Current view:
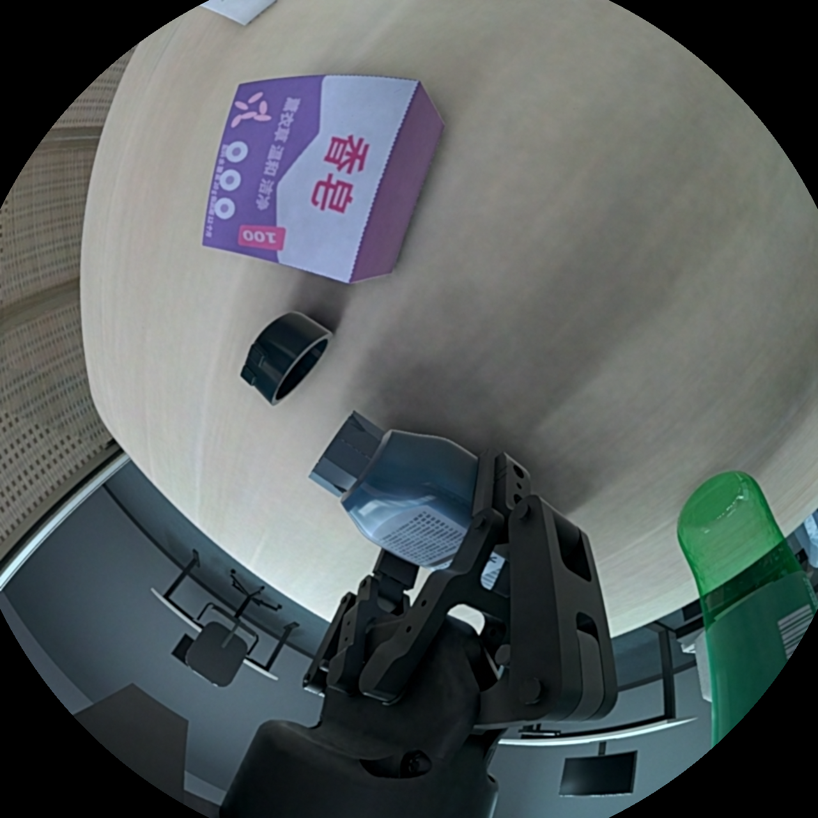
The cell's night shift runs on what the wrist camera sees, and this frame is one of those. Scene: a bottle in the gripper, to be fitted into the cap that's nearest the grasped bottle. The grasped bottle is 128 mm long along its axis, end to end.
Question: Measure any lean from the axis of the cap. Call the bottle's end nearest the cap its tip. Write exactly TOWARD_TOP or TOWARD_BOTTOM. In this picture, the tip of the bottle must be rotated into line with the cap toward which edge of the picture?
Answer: TOWARD_TOP
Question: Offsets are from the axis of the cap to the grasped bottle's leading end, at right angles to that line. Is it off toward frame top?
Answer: No
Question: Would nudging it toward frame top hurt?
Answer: No
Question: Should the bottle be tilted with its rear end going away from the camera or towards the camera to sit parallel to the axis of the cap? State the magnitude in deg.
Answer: 1 degree towards
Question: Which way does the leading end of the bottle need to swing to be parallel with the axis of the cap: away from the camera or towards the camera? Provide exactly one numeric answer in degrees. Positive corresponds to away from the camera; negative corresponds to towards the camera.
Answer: 1
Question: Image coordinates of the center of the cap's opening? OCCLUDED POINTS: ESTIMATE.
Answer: (302, 369)
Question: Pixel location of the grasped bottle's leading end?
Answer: (330, 442)
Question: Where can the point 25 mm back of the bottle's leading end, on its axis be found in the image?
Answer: (377, 475)
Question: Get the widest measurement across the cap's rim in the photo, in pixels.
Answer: 79
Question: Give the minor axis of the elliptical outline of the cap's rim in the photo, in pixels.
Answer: 16
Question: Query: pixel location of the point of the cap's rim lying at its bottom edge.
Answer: (276, 400)
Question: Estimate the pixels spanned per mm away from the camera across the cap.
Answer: 0.5
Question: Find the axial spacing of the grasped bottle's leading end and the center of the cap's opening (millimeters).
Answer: 30.1
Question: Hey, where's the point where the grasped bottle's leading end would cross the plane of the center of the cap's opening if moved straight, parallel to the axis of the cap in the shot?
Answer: (278, 397)
